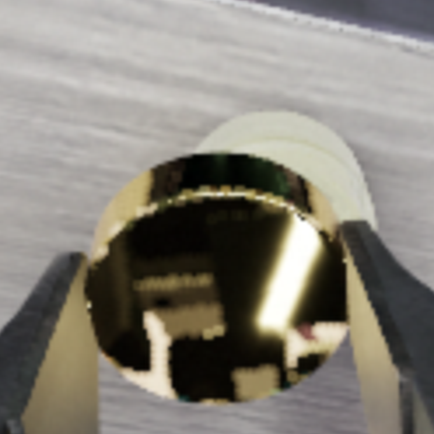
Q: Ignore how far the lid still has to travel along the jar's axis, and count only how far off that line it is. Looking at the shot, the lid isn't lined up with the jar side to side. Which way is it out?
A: Left
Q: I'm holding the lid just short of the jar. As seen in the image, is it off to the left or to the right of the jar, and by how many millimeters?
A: To the left, 13 mm
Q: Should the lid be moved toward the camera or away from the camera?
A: away from the camera
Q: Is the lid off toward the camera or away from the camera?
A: toward the camera
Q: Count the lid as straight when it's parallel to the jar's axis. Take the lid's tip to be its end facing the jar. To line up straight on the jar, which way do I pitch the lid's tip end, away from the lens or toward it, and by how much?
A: Away from the lens, 11°
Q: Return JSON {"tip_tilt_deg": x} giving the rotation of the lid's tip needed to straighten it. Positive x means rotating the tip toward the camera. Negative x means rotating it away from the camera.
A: {"tip_tilt_deg": -11}
